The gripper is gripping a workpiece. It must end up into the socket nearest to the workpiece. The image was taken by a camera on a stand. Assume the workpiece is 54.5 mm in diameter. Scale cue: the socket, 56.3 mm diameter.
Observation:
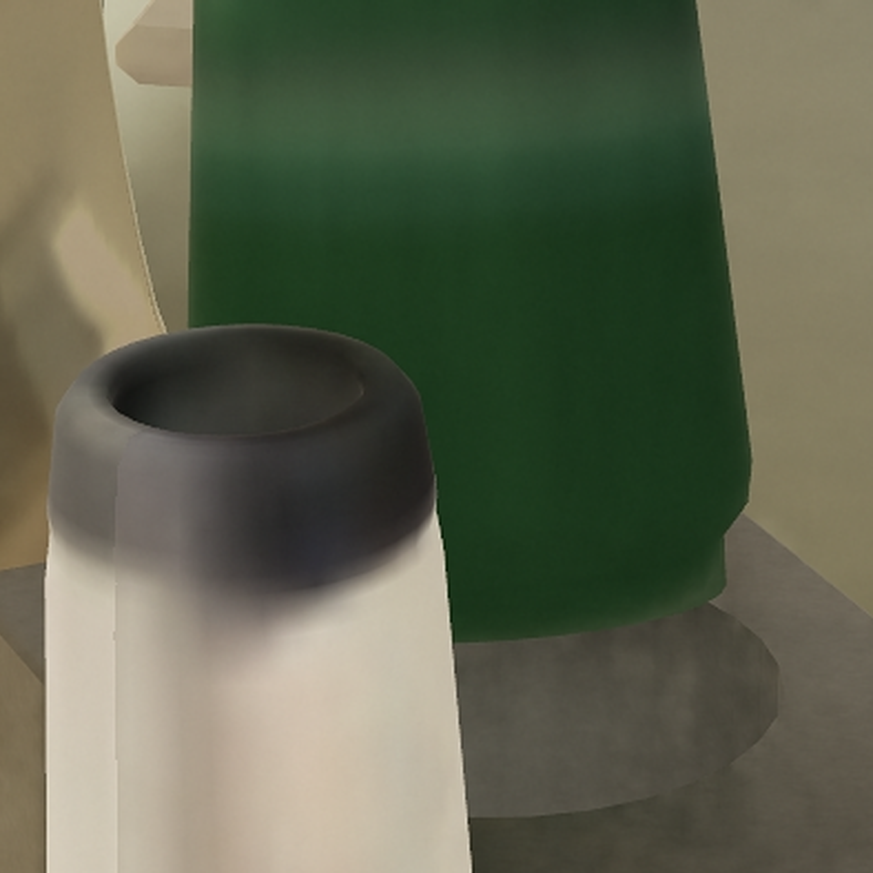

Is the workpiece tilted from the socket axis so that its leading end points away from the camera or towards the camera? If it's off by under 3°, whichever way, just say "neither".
Towards
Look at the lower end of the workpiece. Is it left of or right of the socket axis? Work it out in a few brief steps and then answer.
Leading end at (472, 593), socket at (488, 681)
Gap along the axis ≈ 6.9 mm
Pushed straight in, it lands at (472, 657)
Its miss has a component of 15.3 px left
Scale that way ≈ 10.34 px/mm
Offset = 15.3 / 10.34 = 1.5 mm
=> Left
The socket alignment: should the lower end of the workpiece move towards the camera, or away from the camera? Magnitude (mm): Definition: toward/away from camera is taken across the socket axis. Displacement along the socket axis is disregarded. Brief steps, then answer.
Leading end at (472, 593), socket at (488, 681)
Gap along the axis ≈ 6.9 mm
Pushed straight in, it lands at (472, 657)
Its miss has a component of 23.7 px away from the camera
Scale that way ≈ 4.53 px/mm
Offset = 23.7 / 4.53 = 5.2 mm
=> Towards, 5.2 mm
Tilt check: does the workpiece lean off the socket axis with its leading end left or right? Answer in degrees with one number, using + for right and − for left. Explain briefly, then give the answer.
Leading end at (472, 593)
50 mm back along its center line: (446, 79)
If it were straight, that would be at (472, 108)
The difference has a component of 26.7 px left
At about 10.64 px/mm, that's 26.7 / 10.64 = 2.5 mm
Its top leans asin(2.5 / 50) = 3° that way, so its leading end points right
=> 3
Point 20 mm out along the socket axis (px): (488, 492)
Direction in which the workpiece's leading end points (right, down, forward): [0.06, 0.99, 0.16]
